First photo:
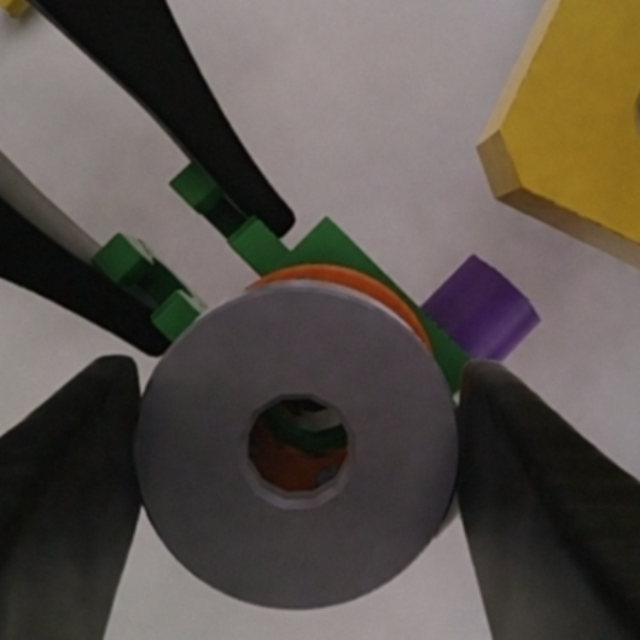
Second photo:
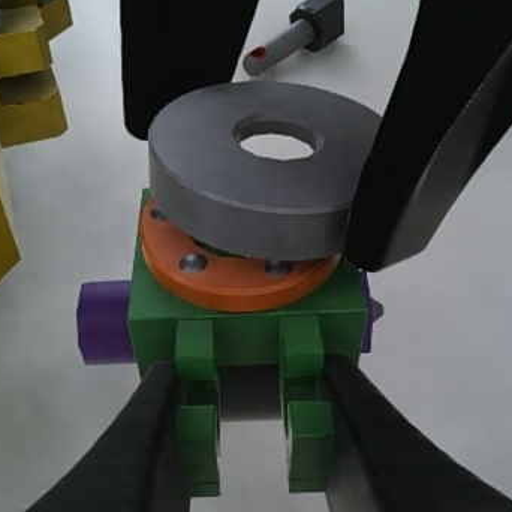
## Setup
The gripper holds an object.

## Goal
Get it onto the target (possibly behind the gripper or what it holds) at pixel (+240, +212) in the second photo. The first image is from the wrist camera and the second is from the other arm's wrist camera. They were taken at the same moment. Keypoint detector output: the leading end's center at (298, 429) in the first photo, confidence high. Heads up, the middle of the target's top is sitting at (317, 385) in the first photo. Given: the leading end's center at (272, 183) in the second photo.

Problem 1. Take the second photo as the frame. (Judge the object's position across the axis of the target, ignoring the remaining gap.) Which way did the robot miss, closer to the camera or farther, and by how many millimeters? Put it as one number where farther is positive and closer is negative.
+2.5 mm

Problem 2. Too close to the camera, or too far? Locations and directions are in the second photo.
Too far.

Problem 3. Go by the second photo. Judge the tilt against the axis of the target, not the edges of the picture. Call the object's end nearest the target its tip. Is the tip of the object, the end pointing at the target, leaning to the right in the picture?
No

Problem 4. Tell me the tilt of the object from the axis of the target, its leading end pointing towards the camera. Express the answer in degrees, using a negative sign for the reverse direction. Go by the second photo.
+6

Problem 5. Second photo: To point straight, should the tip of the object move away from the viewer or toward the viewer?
away

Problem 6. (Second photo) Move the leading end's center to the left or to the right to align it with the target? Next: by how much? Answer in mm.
Left, 6.3 mm

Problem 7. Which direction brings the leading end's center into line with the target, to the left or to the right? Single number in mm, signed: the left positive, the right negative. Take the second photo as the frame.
+6.3
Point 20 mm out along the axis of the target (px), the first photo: (318, 401)
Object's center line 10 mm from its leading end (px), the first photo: (297, 450)
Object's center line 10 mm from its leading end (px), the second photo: (278, 137)
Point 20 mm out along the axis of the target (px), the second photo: (237, 125)
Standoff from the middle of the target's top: 5.0 mm
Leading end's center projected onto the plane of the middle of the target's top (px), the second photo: (272, 203)
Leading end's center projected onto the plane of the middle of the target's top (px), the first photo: (299, 424)
